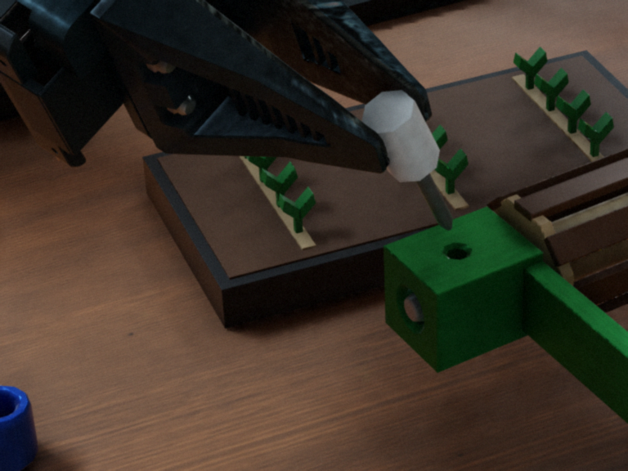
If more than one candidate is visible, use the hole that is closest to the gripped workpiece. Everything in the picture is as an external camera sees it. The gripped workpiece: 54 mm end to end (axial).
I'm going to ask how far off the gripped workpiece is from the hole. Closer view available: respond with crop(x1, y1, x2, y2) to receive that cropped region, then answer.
crop(370, 110, 540, 280)
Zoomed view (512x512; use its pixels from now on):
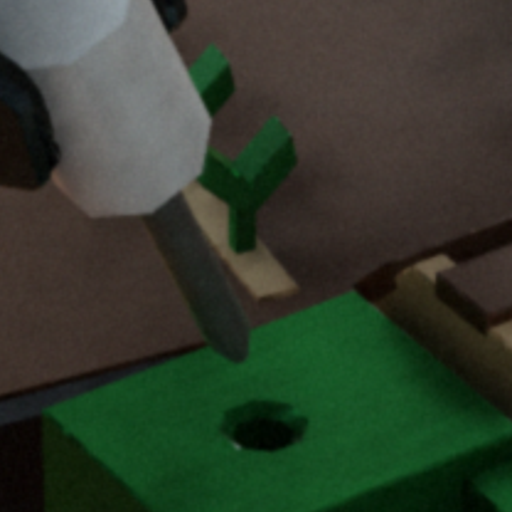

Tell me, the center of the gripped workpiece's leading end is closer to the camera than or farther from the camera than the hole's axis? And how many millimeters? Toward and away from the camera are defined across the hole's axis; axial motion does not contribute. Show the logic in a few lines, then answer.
Bottom at x=240, y=357, hole at x=263, y=425
Gap along the axis ≈ 6.6 mm
Pushed straight in, it lands at x=240, y=414
Its miss has a component of 11.3 px farther from the camera
Scale that way ≈ 6.22 px/mm
Offset = 11.3 / 6.22 = 1.8 mm
Final answer: farther, 1.8 mm

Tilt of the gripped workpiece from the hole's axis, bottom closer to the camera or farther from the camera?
farther

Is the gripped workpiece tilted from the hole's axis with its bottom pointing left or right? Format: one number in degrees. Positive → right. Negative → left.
17
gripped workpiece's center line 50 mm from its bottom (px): x=69, y=30
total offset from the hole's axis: 2.8 mm
